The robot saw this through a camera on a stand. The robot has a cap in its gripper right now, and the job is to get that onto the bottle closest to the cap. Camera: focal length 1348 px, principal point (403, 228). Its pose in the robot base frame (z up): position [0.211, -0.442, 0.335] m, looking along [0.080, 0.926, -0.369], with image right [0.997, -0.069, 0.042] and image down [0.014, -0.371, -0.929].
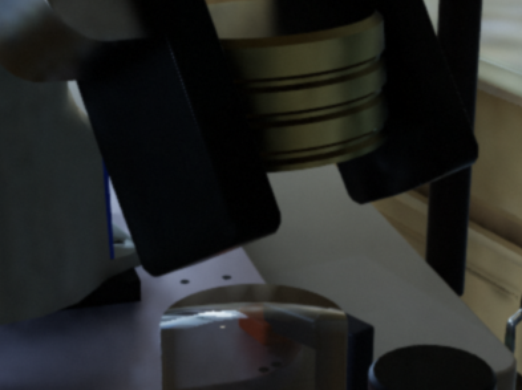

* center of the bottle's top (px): (254, 321)
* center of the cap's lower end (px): (272, 141)
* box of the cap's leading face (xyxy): [154, 112, 389, 175]
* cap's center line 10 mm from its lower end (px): (266, 67)
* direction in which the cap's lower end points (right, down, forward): [0.05, 0.94, 0.33]
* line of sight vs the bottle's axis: 64 deg
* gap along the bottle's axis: 22.6 mm
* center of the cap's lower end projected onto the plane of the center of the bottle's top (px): (271, 296)

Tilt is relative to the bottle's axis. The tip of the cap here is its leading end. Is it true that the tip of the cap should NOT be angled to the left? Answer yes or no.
no

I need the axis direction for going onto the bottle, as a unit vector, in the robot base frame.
[0.00, 0.00, -1.00]

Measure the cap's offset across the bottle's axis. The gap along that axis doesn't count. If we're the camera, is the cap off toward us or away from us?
away from us

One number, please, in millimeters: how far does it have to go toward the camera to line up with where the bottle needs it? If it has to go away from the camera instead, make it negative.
+8.1 mm

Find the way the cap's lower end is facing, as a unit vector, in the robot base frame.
[0.09, -0.05, -0.99]

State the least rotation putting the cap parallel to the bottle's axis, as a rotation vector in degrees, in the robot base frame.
[3, 5, 0]

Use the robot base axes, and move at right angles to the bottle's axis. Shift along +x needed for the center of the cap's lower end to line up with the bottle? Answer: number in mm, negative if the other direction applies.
-2.1

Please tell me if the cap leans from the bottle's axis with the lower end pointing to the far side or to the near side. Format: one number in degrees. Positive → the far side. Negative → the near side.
-3

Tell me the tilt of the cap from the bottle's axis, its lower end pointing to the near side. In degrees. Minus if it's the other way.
+3
